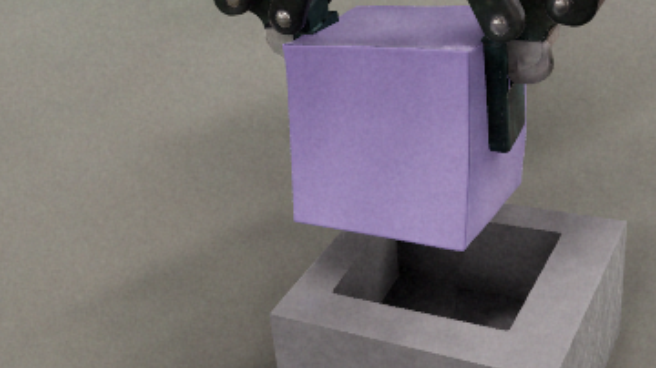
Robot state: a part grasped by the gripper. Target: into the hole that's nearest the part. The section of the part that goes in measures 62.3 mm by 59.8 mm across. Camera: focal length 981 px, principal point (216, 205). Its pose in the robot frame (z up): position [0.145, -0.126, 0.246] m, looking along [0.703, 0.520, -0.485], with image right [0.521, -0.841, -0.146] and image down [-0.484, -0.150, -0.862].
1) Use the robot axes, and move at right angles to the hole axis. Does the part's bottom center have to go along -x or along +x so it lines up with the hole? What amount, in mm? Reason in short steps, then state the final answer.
Move right ≈ 12.2 mm, along [0.39, -0.92, 0.00]
Move to the far side ≈ -3.9 mm, along [0.92, 0.39, 0.00]
x: 12.2 × 0.39 + -3.9 × 0.92 = 1.2 mm
Answer: +x, 1.2 mm
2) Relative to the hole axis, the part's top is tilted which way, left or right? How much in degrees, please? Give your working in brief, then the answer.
Bottom at (408, 203)
50 mm back along its center line: (407, 62)
If it were straight, that would be at (400, 69)
The difference has a component of 7.4 px right
At about 3.15 px/mm, that's 7.4 / 3.15 = 2.3 mm
Its top leans asin(2.3 / 50) = 3° that way, so its bottom points left
Answer: right, 3°
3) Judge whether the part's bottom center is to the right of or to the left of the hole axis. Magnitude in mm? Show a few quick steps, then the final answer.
Bottom at (408, 203), hole at (446, 263)
Gap along the axis ≈ 22.8 mm
Pushed straight in, it lands at (411, 258)
Its miss has a component of 35.1 px left
Scale that way ≈ 2.88 px/mm
Offset = 35.1 / 2.88 = 12.2 mm
Answer: left, 12.2 mm
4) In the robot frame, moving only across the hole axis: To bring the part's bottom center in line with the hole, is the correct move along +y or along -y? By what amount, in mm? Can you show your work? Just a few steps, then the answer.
Move right ≈ 12.2 mm, along [0.39, -0.92, 0.00]
Move to the far side ≈ -3.9 mm, along [0.92, 0.39, 0.00]
y: 12.2 × -0.92 + -3.9 × 0.39 = -12.7 mm
Answer: -y, 12.7 mm
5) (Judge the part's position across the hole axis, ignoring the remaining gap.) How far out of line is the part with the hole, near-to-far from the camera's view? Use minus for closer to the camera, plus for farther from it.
+3.9 mm
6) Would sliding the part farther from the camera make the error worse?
Yes
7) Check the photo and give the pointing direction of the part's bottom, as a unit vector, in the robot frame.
[-0.12, 0.00, -0.99]
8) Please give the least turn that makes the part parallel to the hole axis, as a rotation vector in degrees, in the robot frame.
[0, -7, 0]
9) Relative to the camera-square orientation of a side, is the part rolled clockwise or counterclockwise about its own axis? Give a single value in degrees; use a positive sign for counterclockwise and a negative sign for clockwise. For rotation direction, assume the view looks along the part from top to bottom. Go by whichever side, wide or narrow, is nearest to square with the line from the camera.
-22
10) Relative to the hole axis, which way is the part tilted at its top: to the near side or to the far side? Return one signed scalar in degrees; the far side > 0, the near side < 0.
7
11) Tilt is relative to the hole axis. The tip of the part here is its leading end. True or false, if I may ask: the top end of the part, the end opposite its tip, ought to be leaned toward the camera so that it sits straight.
True
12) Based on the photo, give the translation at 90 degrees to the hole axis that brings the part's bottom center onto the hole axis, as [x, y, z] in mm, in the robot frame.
[1.1, -12.7, 0.0]
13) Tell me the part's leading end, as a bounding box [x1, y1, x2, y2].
[290, 163, 521, 253]
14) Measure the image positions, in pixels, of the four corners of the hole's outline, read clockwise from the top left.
(395, 206), (562, 233), (509, 331), (326, 291)
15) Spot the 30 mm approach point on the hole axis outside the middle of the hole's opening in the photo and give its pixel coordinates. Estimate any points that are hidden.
(444, 188)
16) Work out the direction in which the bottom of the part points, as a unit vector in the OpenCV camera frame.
[0.08, 0.92, 0.40]
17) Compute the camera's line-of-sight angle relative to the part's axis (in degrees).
66°
